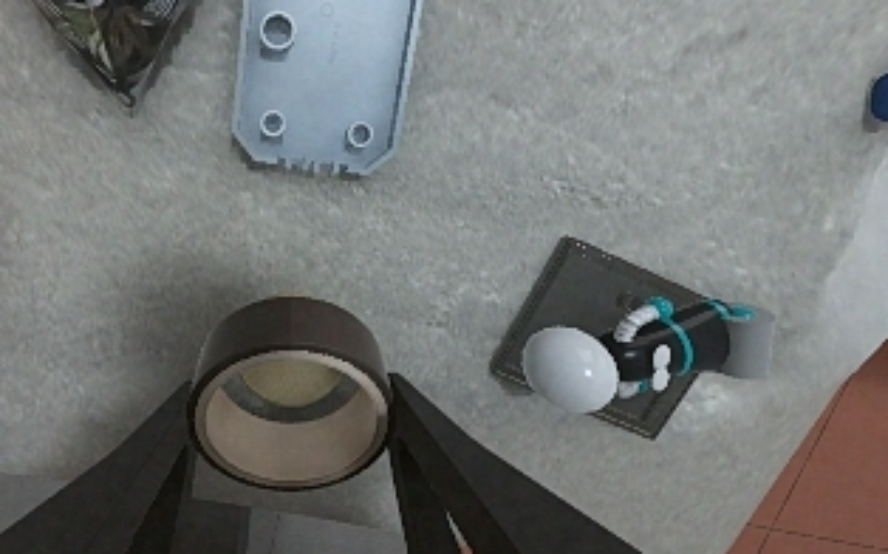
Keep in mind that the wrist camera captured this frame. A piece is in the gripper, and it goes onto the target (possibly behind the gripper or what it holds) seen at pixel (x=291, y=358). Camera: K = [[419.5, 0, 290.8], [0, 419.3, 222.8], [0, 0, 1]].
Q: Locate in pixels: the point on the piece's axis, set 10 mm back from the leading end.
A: (291, 401)
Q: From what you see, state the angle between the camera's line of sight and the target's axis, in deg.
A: 29
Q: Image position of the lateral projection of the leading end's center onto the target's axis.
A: (292, 372)
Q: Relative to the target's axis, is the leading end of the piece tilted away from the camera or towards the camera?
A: towards
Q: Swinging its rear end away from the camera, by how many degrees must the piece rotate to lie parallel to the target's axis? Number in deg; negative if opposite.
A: -14
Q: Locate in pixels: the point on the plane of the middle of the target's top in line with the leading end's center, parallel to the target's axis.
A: (290, 356)
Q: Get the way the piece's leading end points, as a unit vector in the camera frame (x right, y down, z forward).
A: [-0.01, -0.42, 0.91]
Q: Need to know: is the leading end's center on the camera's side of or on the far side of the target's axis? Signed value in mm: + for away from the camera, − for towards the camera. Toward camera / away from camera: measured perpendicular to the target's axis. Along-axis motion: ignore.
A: -0.5
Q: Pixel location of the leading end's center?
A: (291, 371)
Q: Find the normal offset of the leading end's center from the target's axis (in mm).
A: 0.6
